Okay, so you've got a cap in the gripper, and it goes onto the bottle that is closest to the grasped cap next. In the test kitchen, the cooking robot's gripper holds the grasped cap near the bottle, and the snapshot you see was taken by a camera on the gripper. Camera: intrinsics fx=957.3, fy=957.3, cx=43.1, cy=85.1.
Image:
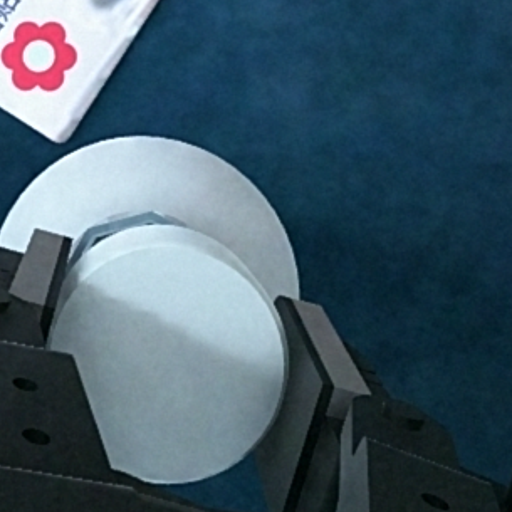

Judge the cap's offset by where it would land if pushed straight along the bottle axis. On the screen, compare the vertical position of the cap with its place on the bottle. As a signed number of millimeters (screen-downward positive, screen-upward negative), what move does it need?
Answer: -5.3 mm

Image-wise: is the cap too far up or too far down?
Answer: Too far down

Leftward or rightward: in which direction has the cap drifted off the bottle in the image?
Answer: Rightward

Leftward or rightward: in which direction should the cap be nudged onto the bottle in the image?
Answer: Leftward

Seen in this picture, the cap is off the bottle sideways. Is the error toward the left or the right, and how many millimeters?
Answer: Toward the right, 2.7 mm

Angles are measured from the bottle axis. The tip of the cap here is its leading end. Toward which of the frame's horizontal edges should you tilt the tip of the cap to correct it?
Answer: Toward the bottom edge

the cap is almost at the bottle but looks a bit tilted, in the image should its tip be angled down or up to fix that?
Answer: its tip should be angled down.

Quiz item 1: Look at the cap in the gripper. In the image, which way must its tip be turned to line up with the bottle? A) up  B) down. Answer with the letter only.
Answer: B
